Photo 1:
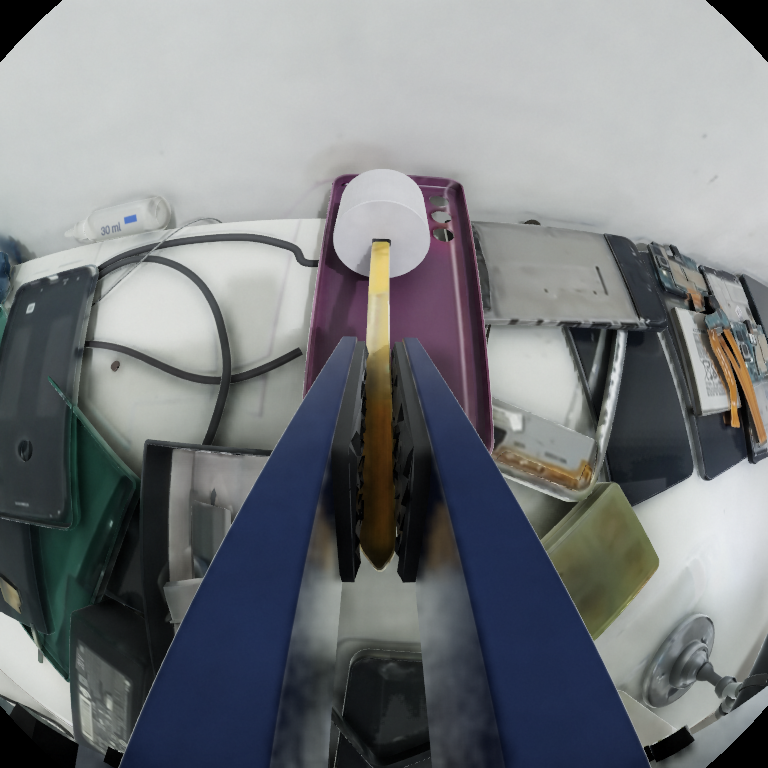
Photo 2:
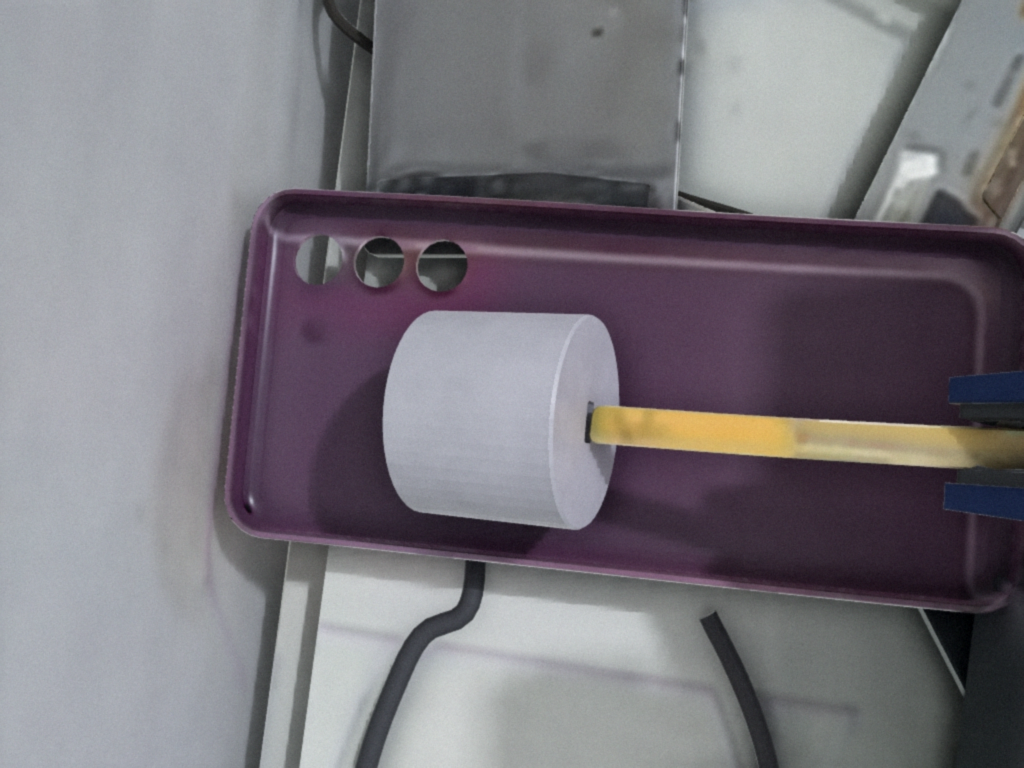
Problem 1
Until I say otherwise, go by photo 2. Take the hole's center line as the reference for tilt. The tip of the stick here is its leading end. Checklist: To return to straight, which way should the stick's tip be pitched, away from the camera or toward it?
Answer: The tip should be pitched 7° toward the camera.

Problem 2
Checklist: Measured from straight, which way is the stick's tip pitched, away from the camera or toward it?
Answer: The tip is pitched 7° away from the camera.

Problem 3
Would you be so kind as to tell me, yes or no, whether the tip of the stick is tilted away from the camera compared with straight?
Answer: Yes

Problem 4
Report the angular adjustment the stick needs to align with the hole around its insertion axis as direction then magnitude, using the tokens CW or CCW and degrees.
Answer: CW 7

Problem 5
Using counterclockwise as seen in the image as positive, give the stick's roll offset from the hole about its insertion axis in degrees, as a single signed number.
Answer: 7

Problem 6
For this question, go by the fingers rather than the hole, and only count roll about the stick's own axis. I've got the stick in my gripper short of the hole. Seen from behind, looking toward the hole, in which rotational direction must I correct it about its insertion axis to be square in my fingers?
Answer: Clockwise
